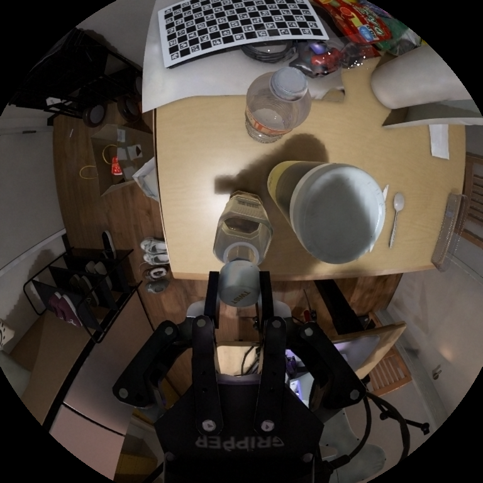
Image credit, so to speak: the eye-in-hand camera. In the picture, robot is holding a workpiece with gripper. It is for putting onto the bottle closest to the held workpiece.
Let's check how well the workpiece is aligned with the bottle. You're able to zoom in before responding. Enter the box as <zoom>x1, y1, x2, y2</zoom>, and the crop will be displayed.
<zoom>200, 220, 300, 320</zoom>
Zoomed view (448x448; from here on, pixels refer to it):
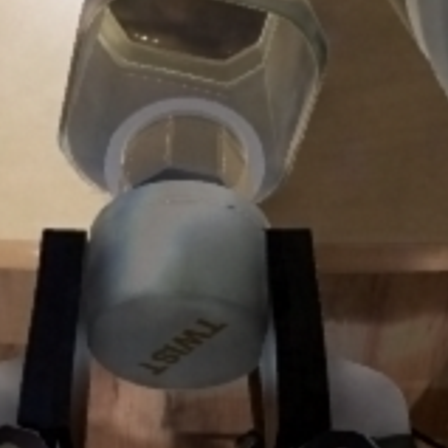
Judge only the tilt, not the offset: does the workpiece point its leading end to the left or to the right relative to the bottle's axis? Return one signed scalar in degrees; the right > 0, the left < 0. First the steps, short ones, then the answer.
Leading end at (180, 243)
20 mm back along its center line: (178, 339)
If it were straight, that would be at (176, 315)
The difference has a component of 3.4 px to the right
At about 6.44 px/mm, that's 3.4 / 6.44 = 0.5 mm
Its rear end leans asin(0.5 / 20) = 1° that way, so its leading end points to the left
Answer: -1
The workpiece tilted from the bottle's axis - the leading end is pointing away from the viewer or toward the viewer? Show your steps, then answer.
Leading end at (180, 243)
20 mm back along its center line: (178, 339)
If it were straight, that would be at (176, 315)
The difference has a component of 26.2 px away from the viewer
At about 4.87 px/mm, that's 26.2 / 4.87 = 5.4 mm
Its rear end leans asin(5.4 / 20) = 16° that way, so its leading end points toward the viewer
Answer: Toward
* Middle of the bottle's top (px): (181, 224)
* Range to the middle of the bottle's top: 15.1 cm
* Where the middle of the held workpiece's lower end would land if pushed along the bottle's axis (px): (181, 223)
